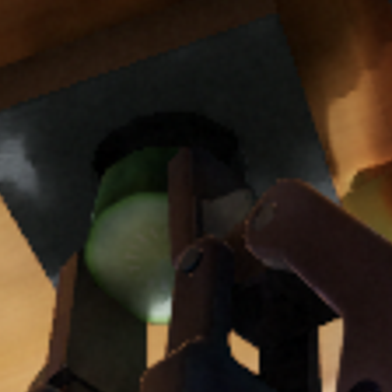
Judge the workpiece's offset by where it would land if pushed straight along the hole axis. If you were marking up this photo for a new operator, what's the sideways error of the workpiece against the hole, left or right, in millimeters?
Left, 1.6 mm

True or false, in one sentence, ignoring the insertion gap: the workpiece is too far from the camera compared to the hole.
True, it is too far from the camera.

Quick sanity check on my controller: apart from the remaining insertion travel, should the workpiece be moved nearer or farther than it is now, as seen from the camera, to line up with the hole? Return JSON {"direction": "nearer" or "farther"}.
{"direction": "nearer"}

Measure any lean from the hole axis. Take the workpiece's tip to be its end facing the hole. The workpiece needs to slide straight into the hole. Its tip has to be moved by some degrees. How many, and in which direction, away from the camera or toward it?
11 degrees, toward the camera.

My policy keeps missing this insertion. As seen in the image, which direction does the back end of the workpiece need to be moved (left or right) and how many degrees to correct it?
Right, 8 degrees

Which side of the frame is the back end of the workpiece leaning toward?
Left

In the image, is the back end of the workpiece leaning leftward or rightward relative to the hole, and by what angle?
Leftward, 8°
